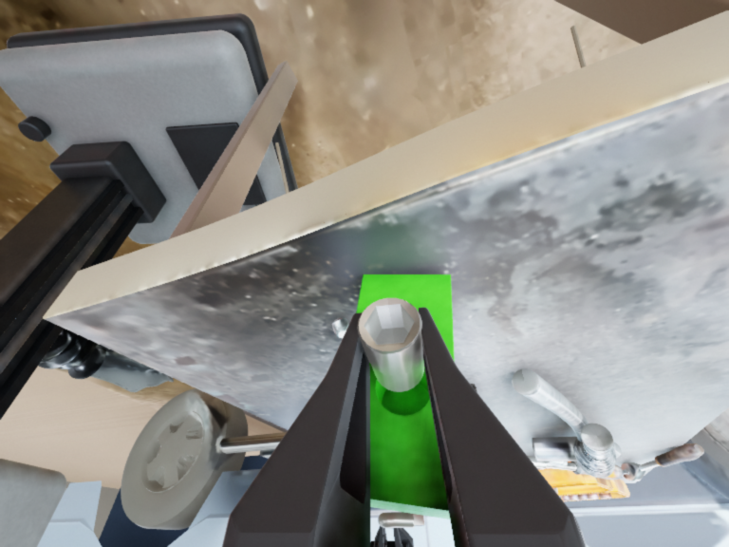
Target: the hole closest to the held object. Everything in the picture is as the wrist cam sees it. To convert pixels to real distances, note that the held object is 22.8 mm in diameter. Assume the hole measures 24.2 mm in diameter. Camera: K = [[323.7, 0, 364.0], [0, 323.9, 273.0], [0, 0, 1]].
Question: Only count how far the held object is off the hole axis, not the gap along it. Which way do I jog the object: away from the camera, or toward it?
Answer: toward
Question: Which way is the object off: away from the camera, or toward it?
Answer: away
